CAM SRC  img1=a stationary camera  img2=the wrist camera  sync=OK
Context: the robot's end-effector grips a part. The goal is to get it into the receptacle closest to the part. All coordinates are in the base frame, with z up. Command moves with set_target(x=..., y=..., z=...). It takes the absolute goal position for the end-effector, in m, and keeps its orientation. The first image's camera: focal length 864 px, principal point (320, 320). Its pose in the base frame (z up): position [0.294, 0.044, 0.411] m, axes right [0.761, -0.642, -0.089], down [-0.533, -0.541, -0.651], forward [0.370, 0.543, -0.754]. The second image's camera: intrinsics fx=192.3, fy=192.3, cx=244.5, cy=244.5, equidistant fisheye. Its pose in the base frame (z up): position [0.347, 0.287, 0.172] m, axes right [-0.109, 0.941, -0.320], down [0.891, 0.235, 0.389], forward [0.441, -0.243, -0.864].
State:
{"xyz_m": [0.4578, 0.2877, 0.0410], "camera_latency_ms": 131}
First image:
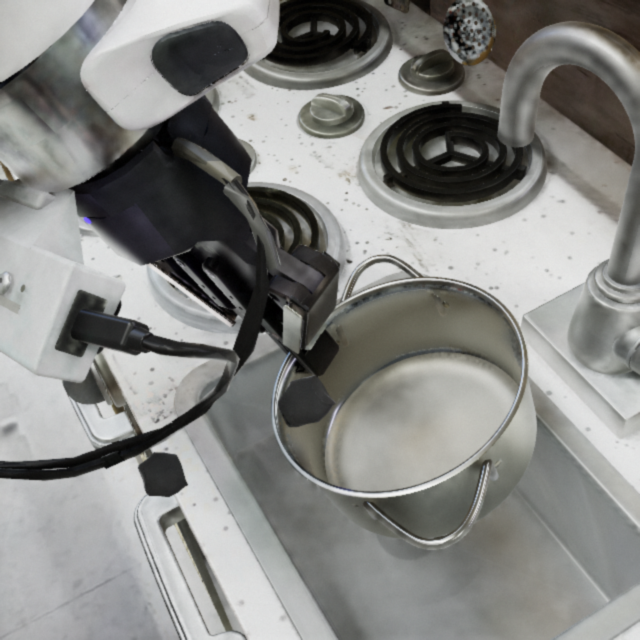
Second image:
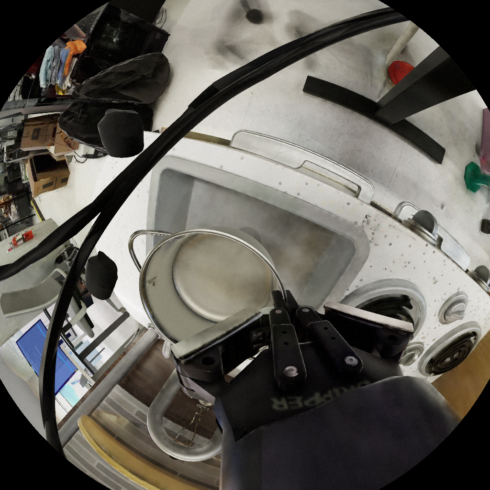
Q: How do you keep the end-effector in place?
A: set_target(x=0.4578, y=0.2877, z=0.0410)
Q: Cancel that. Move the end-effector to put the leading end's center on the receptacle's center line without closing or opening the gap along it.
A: set_target(x=0.4450, y=0.2902, z=0.0410)
